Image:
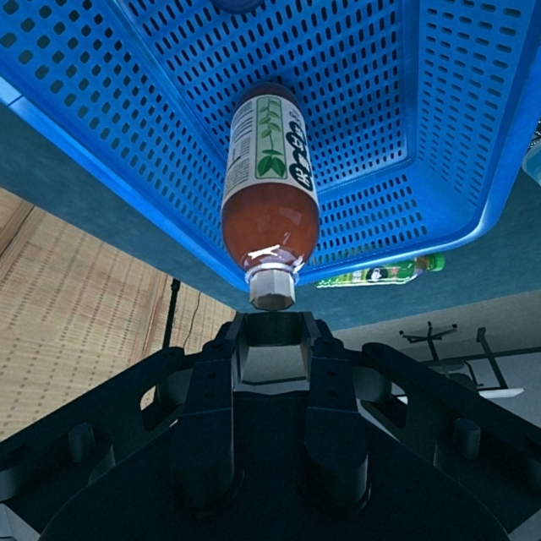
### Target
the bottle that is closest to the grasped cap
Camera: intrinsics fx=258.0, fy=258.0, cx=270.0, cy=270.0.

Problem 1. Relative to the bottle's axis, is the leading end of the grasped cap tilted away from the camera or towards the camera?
towards
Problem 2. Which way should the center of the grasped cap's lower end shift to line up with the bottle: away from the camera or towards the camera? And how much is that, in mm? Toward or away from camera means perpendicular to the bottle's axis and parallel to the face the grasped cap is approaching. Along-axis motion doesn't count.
towards, 3.3 mm
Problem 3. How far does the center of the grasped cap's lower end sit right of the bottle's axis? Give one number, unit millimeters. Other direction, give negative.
0.1
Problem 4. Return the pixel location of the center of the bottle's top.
(272, 302)
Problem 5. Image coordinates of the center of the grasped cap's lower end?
(273, 314)
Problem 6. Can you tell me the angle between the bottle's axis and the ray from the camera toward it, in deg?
65 degrees
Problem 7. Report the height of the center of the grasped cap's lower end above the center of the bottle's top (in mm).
5.3 mm
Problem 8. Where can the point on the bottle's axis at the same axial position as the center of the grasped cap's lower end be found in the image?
(272, 311)
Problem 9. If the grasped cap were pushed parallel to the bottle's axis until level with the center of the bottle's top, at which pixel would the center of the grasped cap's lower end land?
(272, 305)
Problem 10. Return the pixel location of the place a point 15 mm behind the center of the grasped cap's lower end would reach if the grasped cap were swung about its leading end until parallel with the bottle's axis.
(273, 340)
